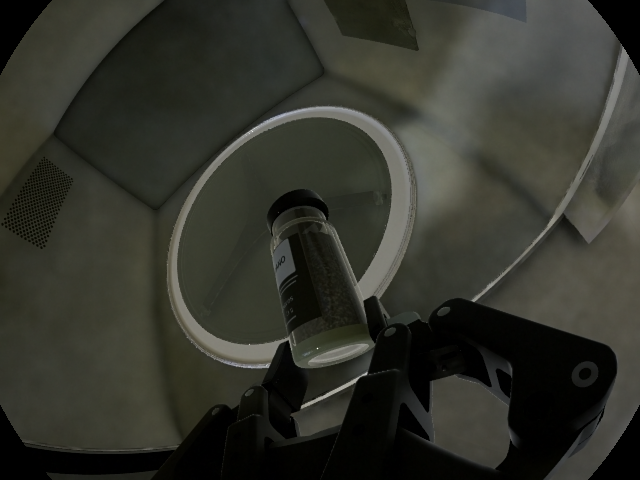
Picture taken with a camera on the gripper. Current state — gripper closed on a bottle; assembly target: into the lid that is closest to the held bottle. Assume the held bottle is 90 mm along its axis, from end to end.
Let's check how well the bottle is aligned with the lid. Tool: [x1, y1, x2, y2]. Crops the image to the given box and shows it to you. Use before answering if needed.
[180, 130, 430, 380]
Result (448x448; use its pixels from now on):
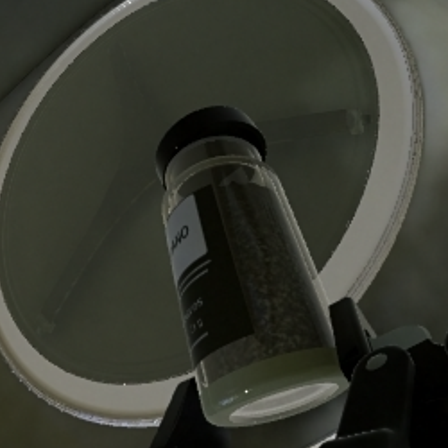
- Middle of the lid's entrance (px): x=216, y=168
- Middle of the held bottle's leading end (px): x=213, y=173
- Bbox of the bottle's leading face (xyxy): [165, 135, 261, 206]
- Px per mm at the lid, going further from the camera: 1.7
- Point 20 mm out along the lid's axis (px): x=237, y=202
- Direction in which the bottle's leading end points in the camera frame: [-0.26, -0.73, 0.63]
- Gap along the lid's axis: 6 mm
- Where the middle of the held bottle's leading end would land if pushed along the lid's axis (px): x=208, y=164

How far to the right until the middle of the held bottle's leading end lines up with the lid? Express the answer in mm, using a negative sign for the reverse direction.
2

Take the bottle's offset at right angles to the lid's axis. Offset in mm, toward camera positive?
4 mm

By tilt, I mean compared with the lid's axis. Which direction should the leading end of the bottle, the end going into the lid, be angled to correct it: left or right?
left

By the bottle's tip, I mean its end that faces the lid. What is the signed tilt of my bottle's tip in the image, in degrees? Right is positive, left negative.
11°
